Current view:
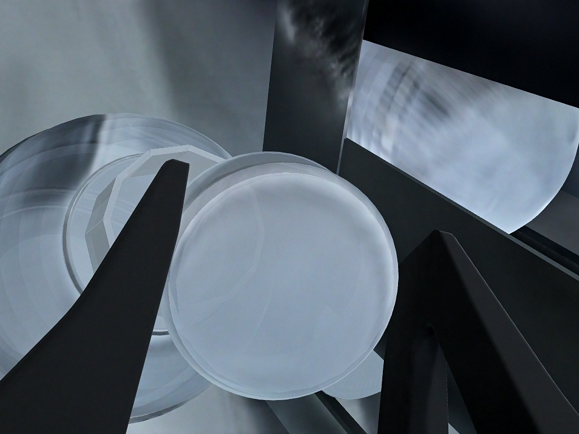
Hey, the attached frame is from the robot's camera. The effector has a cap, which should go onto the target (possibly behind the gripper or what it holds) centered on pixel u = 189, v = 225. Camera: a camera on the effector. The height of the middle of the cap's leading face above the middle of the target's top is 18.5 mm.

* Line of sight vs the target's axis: 24°
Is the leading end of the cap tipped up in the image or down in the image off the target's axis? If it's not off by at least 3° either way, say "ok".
Up
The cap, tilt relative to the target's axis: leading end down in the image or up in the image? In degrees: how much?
Up, 12°
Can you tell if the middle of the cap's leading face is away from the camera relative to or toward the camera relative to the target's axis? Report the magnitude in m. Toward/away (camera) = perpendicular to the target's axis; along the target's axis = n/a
Away, 0.0040 m
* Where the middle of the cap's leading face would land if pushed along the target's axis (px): [228, 273]
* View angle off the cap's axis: 16°
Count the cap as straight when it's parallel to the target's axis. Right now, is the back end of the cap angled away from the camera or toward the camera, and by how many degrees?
Toward the camera, 24 degrees
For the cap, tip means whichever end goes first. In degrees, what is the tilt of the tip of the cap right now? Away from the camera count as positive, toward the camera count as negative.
+24°
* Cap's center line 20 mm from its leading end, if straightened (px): [325, 244]
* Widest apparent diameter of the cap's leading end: 223 px
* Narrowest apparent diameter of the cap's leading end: 212 px
